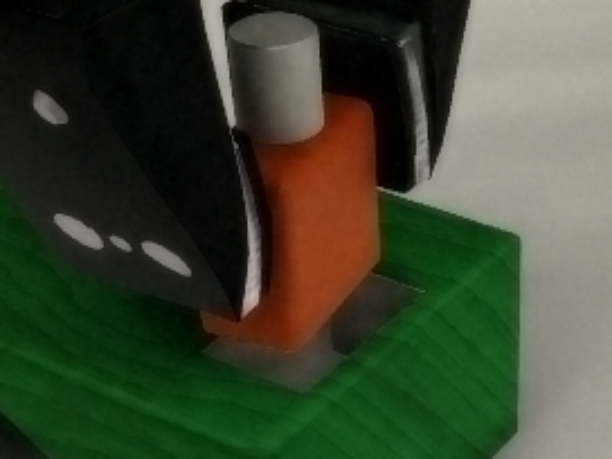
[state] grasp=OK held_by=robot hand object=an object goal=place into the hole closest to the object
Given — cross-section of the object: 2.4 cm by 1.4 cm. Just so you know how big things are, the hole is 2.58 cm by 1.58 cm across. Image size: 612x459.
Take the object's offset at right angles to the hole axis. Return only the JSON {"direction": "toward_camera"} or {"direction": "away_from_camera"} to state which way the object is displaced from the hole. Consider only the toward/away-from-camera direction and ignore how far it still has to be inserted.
{"direction": "toward_camera"}
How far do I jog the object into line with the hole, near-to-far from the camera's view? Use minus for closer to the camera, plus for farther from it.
+3 mm
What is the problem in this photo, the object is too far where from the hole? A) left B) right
A
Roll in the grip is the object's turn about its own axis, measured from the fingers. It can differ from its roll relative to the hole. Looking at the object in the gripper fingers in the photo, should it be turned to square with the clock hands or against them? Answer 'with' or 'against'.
with
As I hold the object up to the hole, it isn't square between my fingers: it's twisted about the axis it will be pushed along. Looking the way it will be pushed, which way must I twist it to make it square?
Clockwise
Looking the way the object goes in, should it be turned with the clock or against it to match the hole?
With it
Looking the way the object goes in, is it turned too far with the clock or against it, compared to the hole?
Against it
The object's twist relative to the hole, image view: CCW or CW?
CCW
